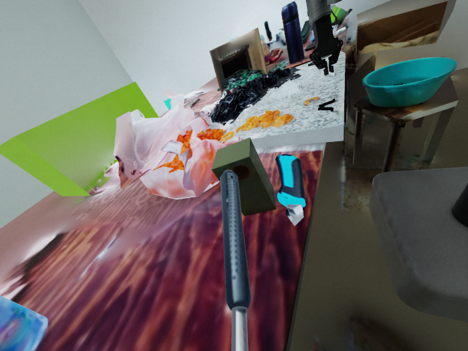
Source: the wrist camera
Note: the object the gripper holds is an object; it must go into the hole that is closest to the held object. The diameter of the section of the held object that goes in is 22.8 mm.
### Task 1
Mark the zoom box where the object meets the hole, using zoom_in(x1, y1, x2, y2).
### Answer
zoom_in(180, 140, 280, 240)
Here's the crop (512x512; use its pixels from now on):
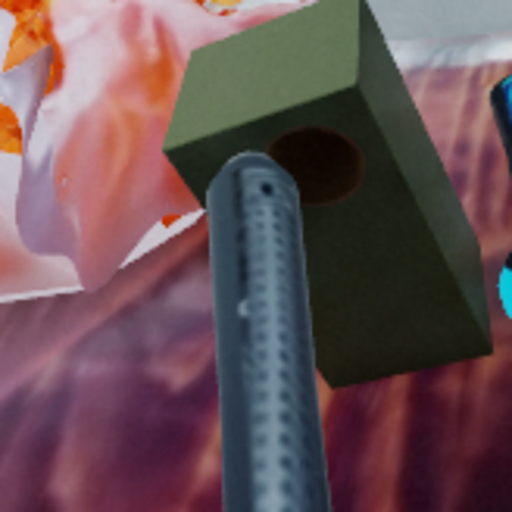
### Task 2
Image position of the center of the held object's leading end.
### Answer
(251, 173)
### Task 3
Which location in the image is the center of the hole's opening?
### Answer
(313, 167)
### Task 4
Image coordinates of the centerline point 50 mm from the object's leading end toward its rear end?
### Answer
(256, 313)
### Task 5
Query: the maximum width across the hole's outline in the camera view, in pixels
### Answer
97 px
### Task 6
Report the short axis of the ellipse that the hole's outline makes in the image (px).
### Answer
74 px
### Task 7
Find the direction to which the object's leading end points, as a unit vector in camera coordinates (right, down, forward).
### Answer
[-0.05, -0.61, 0.79]
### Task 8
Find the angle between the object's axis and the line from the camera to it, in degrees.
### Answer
37 degrees
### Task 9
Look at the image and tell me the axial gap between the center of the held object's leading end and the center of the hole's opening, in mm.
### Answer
3.4 mm
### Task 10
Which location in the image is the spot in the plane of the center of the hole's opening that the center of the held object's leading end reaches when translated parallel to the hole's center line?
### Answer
(252, 164)
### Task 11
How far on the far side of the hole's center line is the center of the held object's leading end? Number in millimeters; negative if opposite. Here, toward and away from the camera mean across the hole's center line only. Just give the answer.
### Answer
+1.8
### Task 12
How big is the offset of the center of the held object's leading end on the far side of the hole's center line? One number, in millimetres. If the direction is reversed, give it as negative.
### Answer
+1.8
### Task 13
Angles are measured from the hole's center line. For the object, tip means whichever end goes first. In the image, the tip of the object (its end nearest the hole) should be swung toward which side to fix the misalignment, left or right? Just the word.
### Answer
right
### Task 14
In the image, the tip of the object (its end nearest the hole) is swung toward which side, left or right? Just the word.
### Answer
left
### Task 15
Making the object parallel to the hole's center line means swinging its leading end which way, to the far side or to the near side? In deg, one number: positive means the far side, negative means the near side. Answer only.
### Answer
-4
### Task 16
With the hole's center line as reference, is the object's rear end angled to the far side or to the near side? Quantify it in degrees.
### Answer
Near side, 4 degrees
